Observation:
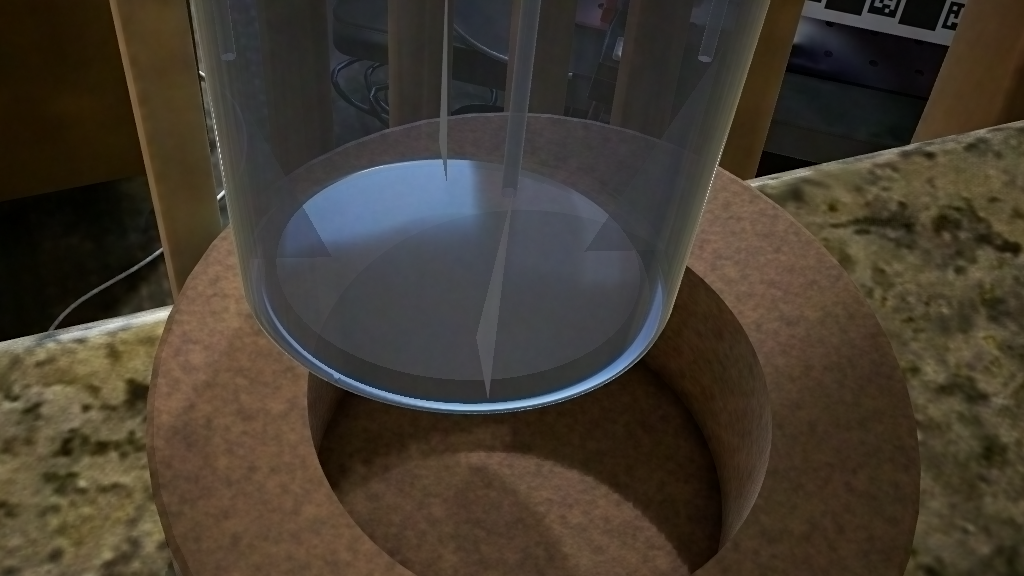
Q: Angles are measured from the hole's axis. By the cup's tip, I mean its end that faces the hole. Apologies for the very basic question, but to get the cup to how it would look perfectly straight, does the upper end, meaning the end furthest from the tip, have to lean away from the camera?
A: No

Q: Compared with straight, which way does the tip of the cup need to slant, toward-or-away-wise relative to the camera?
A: Away from the camera

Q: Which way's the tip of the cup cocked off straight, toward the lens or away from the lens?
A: Toward

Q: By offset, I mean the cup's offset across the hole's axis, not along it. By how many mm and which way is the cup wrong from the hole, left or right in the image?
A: 17.5 mm left

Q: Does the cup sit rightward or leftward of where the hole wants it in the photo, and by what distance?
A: Leftward, 17.5 mm

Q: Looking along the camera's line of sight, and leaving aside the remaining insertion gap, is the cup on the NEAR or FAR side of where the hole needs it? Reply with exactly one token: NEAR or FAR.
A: FAR

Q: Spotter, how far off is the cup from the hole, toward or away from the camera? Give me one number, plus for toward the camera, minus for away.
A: -10.7 mm

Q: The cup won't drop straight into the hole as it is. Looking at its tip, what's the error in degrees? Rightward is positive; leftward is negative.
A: +3°

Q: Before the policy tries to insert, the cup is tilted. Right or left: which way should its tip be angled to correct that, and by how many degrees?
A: Left, 3 degrees

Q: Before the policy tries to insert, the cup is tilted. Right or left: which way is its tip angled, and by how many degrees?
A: Right, 3 degrees
